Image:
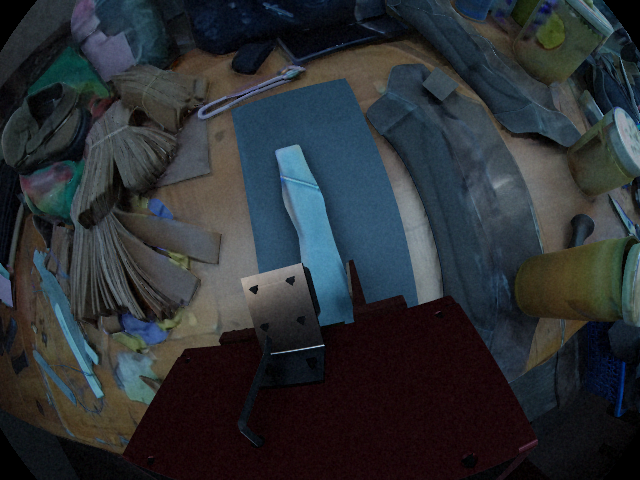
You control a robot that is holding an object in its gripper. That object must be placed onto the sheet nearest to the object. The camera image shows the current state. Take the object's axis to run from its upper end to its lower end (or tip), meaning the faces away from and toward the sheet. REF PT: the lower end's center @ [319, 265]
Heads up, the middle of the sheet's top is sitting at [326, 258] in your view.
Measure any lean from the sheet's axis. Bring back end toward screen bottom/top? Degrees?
Toward screen bottom, 8°
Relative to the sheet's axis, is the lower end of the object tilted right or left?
right
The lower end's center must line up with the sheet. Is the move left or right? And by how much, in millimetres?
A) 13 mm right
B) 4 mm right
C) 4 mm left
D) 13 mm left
B
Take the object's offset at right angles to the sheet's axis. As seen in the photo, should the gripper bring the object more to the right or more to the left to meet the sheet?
It should bring it more to the right.
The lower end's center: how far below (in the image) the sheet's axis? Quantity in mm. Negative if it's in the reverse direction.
+7
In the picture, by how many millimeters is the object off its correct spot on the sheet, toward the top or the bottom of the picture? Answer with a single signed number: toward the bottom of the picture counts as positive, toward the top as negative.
+7 mm
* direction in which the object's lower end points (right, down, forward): [0.25, 0.29, 0.92]
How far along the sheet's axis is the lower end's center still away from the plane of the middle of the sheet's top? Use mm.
Unclear from nearly end-on: about 19 to 43 mm. A side view would settle it.
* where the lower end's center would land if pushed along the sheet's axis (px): [321, 267]
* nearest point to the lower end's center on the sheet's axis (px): [324, 256]
